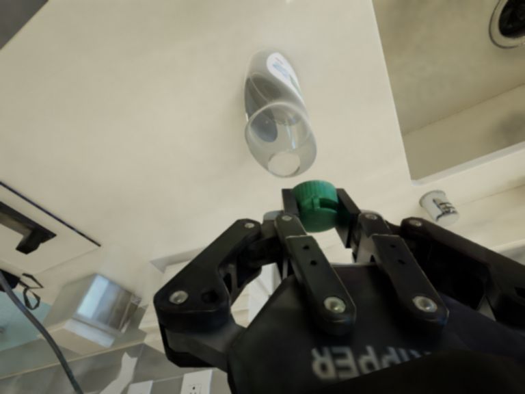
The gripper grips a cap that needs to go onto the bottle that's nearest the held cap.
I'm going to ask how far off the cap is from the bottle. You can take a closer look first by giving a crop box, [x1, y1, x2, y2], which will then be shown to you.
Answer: [240, 110, 380, 250]
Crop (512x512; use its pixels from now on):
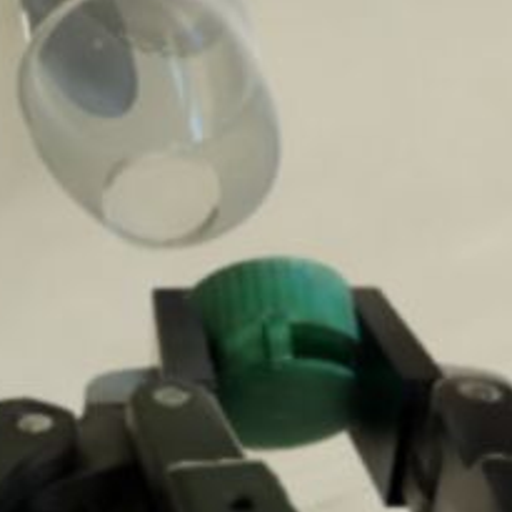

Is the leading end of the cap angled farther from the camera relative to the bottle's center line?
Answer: No

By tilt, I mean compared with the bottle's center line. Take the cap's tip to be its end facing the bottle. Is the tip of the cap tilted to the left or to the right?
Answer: The tip is tilted to the right.

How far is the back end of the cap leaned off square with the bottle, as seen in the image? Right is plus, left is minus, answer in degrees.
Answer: -2.8°

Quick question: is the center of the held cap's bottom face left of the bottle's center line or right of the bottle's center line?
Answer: Right
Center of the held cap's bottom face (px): (264, 308)
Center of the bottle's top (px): (160, 194)
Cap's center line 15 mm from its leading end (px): (274, 382)
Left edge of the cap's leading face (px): (179, 319)
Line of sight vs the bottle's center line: 34.5°
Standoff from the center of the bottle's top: 36.1 mm
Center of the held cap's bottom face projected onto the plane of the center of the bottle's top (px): (237, 191)
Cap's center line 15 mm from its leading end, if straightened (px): (278, 369)
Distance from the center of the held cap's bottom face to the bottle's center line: 15.8 mm
